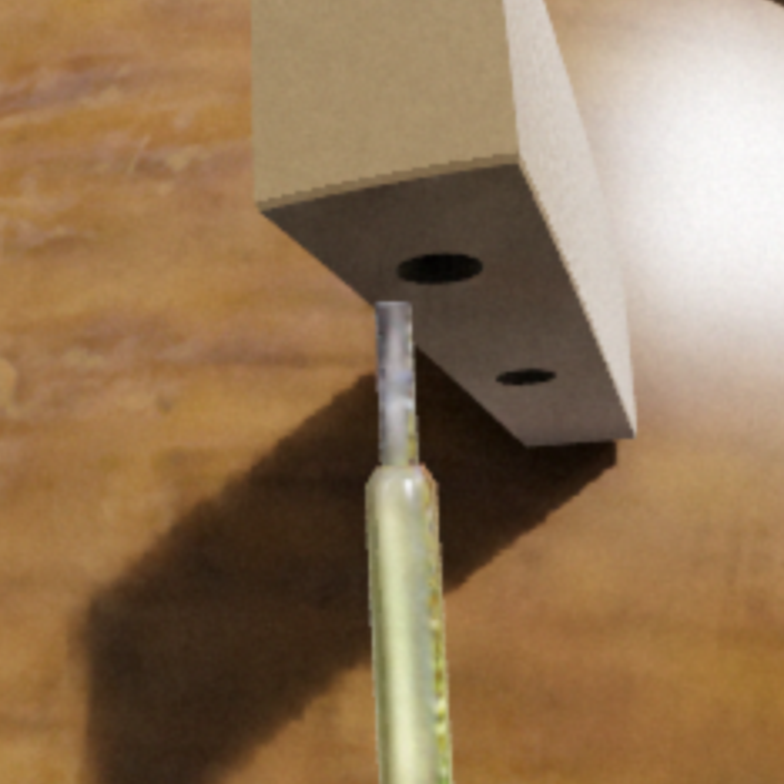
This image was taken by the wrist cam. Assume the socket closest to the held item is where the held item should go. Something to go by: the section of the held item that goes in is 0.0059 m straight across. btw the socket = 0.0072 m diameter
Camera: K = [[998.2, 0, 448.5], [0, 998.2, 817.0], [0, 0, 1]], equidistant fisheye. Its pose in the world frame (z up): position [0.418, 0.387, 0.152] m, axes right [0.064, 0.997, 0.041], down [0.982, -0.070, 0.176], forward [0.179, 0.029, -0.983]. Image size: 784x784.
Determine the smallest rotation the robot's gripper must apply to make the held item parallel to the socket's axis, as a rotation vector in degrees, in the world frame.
[0, -8, 1]

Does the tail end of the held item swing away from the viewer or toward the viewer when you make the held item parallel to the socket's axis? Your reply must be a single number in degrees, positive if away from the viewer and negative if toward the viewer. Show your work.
If it were straight, the held item would be seen about 71° from end-on
It's seen about 78° from end-on
Its tail end leans 78 - 71 = 7° away from the viewer, so its leading end points toward the viewer
Final answer: -7

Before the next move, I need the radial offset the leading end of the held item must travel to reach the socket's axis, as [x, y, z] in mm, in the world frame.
[0.0, 3.9, 1.6]

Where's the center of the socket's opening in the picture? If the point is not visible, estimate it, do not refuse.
[439, 269]

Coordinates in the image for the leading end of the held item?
[392, 302]

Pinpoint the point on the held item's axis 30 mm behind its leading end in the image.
[409, 656]

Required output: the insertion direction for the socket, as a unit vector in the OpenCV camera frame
[-0.06, -0.98, -0.18]

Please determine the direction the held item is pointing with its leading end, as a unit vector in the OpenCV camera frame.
[-0.04, -0.95, -0.31]

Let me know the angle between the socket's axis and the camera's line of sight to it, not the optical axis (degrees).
69°

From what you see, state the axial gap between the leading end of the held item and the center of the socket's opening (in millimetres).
2.2 mm

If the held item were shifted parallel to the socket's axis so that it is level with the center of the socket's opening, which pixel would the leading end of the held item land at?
[390, 278]
